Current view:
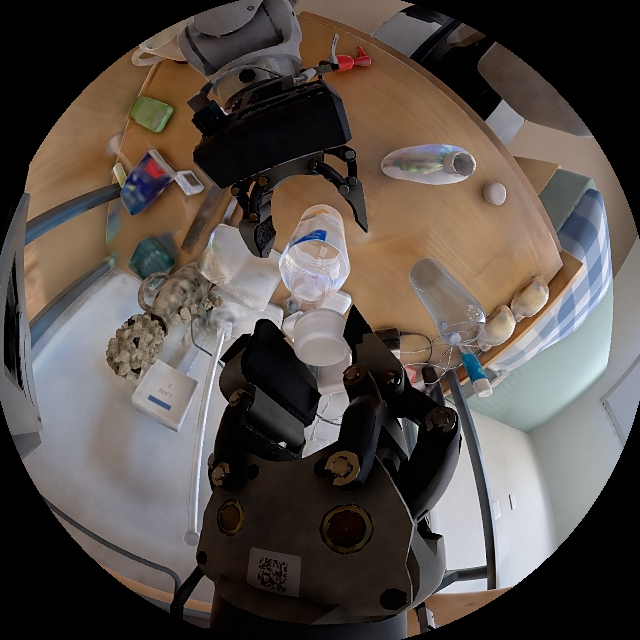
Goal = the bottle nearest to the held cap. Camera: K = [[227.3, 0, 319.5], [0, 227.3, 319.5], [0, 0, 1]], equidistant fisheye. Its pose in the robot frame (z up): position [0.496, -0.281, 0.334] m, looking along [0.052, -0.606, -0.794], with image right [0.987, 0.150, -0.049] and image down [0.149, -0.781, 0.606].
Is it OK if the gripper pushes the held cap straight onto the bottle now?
Not yet. Swing the held cap's rear end 6 deg left and 7 deg to the near side, pivoting on its leading end. Shift the held cap 11 mm left and 2 mm to the far side. Then guide it straight on.
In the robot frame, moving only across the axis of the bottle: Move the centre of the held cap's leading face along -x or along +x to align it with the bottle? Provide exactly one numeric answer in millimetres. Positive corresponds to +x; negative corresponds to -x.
-10
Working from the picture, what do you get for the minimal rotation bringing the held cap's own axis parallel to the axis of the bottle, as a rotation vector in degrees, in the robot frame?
[-7, -7, 0]
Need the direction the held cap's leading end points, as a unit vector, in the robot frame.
[-0.11, 0.12, -0.99]
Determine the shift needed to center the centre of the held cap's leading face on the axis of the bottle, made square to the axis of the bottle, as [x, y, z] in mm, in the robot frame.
[-10.5, -2.5, 0.0]
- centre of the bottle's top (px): [307, 297]
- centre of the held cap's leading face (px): [320, 327]
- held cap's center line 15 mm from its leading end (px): [322, 348]
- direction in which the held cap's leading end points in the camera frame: [-0.05, -0.71, 0.70]
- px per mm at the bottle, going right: 1.5
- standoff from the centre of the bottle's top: 33 mm
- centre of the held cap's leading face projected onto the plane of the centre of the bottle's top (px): [323, 296]
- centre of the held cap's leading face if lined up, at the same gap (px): [301, 328]
